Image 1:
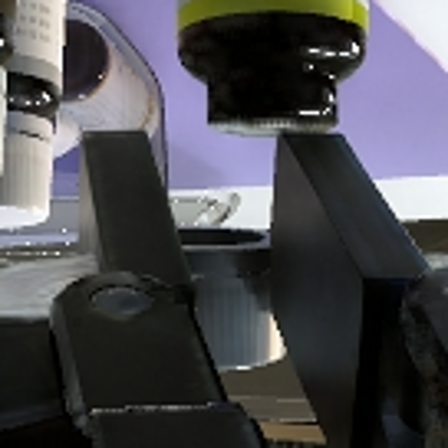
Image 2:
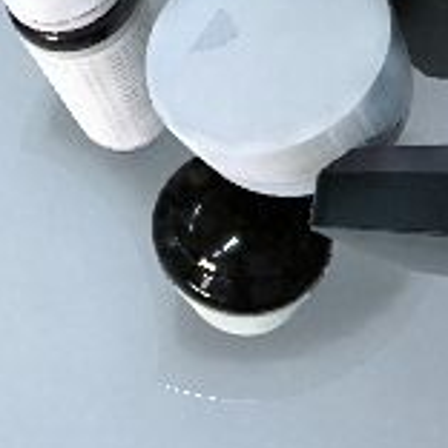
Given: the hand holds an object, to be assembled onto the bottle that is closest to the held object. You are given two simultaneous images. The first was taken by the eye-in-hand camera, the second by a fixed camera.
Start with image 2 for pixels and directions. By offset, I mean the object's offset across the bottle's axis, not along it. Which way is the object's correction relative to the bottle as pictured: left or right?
Left
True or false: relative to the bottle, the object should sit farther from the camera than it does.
False
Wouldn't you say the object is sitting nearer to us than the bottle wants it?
No
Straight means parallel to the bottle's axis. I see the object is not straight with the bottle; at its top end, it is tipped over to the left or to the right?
It is tipped to the left.
